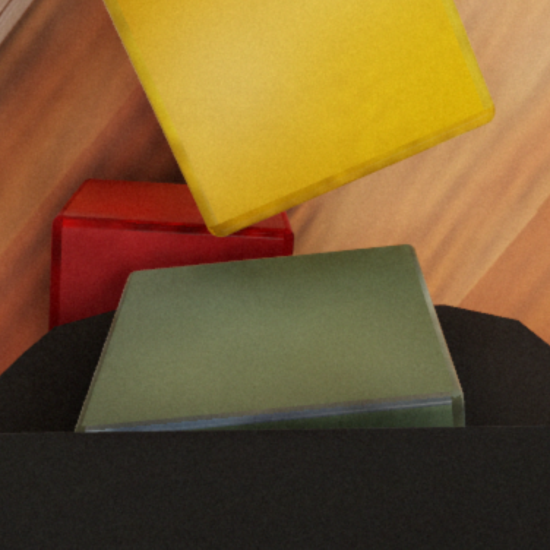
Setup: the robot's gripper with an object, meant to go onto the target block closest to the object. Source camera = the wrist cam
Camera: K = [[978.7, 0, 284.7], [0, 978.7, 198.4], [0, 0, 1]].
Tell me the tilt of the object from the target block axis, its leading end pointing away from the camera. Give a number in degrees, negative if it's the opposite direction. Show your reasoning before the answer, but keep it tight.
Leading end at x=286, y=379
10 mm back along its center line: x=286, y=434
If it were straight, that would be at x=293, y=417
The difference has a component of 17.5 px away from the camera
At about 9.76 px/mm, that's 17.5 / 9.76 = 1.8 mm
Its back end leans asin(1.8 / 10) = 10° that way, so its leading end points toward the camera
So: -10
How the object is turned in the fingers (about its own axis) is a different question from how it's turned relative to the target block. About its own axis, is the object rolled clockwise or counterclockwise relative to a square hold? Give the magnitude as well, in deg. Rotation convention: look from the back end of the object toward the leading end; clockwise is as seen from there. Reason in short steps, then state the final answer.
Across its leading end, its midline runs from x=150, y=392 to x=423, y=366
Square in the fingers, that would run from x=148, y=381 to x=424, y=378
So it's rolled about 6° counterclockwise
So: 6 degrees counterclockwise
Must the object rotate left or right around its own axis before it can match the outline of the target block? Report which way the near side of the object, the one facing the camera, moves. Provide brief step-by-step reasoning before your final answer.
Across its leading end, its midline runs from x=150, y=392 to x=423, y=366
Matched to the target block, that would run from x=148, y=370 to x=422, y=389
So it's rolled about 11° left
So: Right
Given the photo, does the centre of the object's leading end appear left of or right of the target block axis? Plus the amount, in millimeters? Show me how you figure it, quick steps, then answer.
Leading end at x=286, y=379, target block at x=168, y=337
Gap along the axis ≈ 19.8 mm
Pushed straight on, it lands at x=275, y=322
Its miss has a component of 107.8 px right
Scale that way ≈ 7.98 px/mm
Offset = 107.8 / 7.98 = 13.5 mm
So: 13.5 mm right
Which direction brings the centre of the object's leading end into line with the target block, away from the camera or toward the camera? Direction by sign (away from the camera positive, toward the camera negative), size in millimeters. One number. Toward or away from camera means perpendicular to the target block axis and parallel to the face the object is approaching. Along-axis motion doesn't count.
1.8
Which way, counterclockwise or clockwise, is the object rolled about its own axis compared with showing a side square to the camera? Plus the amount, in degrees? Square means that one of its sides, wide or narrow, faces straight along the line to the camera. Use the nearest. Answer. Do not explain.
6 degrees counterclockwise
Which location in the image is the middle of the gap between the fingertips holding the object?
x=287, y=390
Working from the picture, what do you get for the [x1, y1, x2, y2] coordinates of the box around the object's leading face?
[127, 240, 431, 504]
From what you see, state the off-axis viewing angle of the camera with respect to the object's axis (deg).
31
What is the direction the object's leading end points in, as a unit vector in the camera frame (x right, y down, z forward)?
[0.00, -0.36, 0.93]
